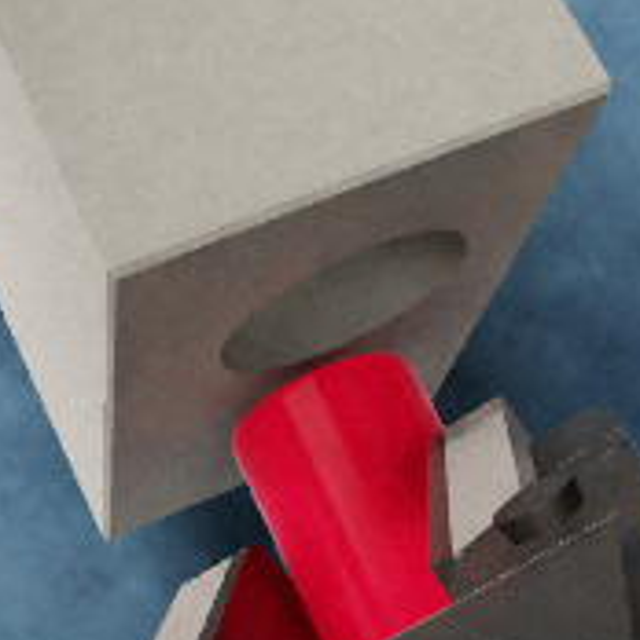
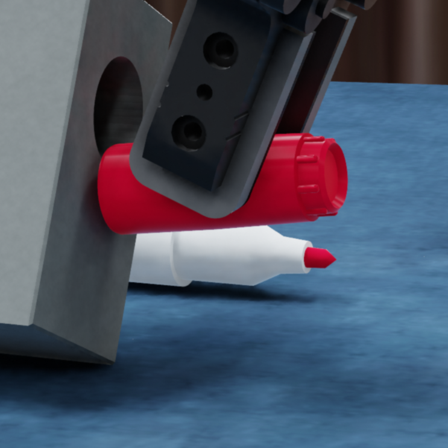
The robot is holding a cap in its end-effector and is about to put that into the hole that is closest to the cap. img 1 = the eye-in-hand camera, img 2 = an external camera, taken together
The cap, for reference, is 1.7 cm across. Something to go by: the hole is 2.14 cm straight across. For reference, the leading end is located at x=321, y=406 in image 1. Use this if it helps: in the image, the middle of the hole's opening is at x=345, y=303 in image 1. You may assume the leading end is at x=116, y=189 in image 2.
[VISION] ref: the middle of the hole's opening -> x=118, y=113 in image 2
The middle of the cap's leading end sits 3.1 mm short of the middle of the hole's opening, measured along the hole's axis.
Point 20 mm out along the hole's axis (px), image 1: x=461, y=531
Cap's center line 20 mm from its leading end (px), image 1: x=422, y=611
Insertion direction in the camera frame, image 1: [-0.42, -0.87, 0.24]
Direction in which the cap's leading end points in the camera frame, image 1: [-0.40, -0.84, 0.36]
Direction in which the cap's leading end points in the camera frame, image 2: [-0.91, 0.05, 0.42]
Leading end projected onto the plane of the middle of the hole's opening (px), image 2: x=102, y=188
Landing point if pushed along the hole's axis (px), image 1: x=305, y=375
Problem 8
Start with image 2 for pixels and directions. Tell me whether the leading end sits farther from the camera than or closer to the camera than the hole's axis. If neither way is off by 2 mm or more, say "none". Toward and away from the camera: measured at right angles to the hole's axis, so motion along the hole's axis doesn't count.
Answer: Closer
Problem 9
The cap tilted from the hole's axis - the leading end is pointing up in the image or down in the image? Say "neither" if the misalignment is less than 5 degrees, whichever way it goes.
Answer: Down
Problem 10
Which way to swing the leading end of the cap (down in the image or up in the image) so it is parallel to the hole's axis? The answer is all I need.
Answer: Up
